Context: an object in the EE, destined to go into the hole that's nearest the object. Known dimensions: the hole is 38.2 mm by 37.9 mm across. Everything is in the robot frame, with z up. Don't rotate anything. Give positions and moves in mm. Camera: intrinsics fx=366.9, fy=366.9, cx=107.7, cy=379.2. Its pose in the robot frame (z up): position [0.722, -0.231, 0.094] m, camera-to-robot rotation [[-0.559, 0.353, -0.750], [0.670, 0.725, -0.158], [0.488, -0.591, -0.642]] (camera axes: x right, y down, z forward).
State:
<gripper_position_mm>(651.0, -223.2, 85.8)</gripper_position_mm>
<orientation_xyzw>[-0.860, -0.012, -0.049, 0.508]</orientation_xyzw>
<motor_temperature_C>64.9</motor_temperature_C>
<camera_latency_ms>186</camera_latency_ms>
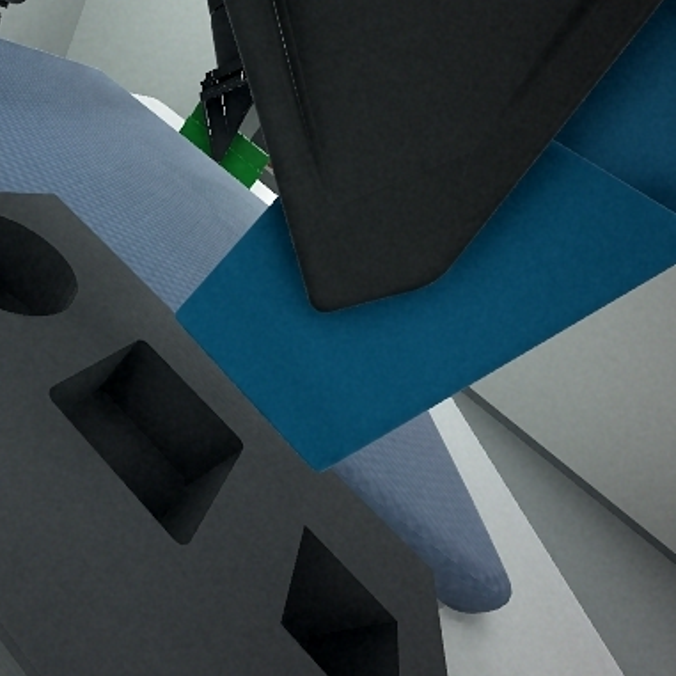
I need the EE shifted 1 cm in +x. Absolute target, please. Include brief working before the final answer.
Now at (651.0, -223.2, 85.8)
Move by (10.0, 0.0, 0.0)
x: 651.0 + 10.0 = 661.0
y: -223.2 + 0.0 = -223.2
z: 85.8 + 0.0 = 85.8
Answer: (661.0, -223.2, 85.8)

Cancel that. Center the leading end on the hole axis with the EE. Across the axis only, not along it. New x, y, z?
(655.6, -229.7, 85.8)
